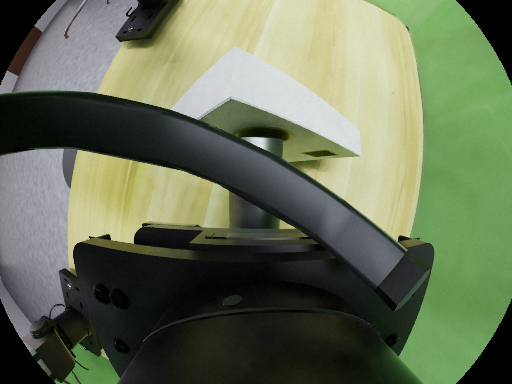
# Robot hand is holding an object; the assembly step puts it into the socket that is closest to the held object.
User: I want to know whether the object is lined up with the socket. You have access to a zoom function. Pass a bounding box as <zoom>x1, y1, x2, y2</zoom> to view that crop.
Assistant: <zoom>180, 100, 340, 260</zoom>
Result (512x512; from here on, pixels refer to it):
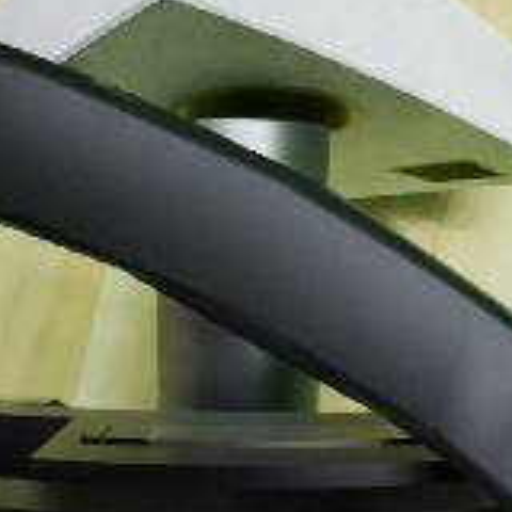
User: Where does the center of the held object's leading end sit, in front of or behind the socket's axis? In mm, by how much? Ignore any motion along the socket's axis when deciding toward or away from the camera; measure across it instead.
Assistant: Can't tell exactly from this view: somewhere between 10.0 mm in front and 0.0 mm. A closer look or another angle would help.
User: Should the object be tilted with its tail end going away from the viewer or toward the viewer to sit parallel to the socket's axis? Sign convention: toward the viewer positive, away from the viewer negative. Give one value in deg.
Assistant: 8
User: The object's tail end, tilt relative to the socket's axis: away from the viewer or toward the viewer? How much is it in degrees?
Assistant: 8 degrees away
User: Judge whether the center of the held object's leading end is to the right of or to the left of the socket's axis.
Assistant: left
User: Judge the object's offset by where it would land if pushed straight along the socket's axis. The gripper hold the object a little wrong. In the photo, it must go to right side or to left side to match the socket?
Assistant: Right side
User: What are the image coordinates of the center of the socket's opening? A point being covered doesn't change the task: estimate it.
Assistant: (267, 116)
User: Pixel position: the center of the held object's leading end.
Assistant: (244, 127)
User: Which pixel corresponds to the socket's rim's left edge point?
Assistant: (182, 115)
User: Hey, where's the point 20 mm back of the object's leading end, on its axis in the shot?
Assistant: (241, 234)
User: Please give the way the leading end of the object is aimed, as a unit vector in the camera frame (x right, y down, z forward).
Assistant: [0.03, -0.99, -0.15]
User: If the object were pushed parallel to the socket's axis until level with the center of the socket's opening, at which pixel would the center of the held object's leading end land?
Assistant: (244, 111)
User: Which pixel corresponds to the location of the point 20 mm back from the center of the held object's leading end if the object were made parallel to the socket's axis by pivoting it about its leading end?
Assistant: (241, 233)
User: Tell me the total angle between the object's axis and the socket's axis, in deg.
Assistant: 8
